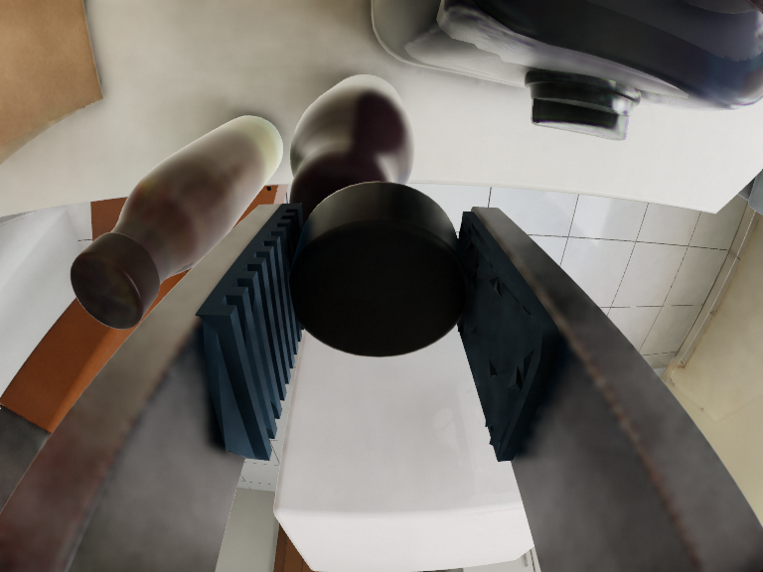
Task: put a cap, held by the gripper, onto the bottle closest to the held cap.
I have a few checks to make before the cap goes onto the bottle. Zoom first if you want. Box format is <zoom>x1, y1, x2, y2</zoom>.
<zoom>280, 80, 540, 340</zoom>
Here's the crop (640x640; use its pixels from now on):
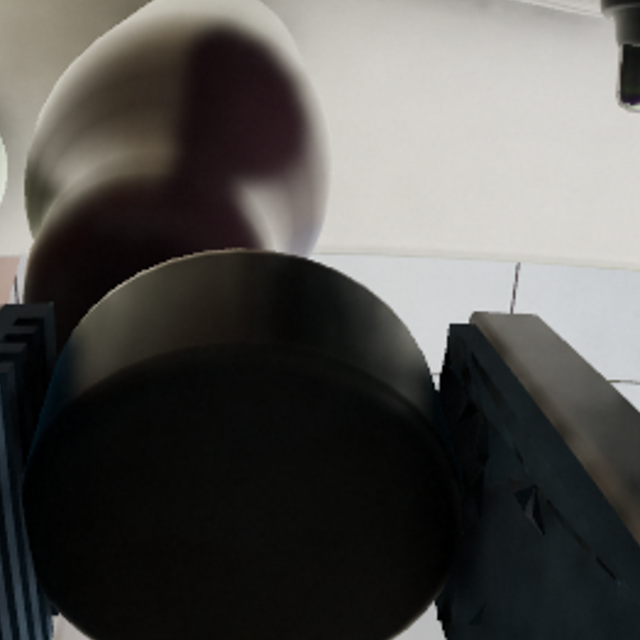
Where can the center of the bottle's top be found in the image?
(141,328)
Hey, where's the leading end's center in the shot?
(242,422)
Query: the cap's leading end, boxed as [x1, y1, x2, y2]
[49, 246, 434, 560]
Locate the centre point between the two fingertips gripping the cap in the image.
(241,443)
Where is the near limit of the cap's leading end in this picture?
(271,246)
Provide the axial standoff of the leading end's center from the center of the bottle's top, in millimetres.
17.9 mm
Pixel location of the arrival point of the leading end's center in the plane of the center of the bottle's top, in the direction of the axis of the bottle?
(242,331)
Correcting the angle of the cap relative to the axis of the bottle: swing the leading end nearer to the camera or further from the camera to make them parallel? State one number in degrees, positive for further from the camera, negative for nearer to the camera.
6
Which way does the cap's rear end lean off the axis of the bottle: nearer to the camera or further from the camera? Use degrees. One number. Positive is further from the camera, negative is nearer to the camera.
6
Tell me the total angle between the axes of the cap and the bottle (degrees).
6°
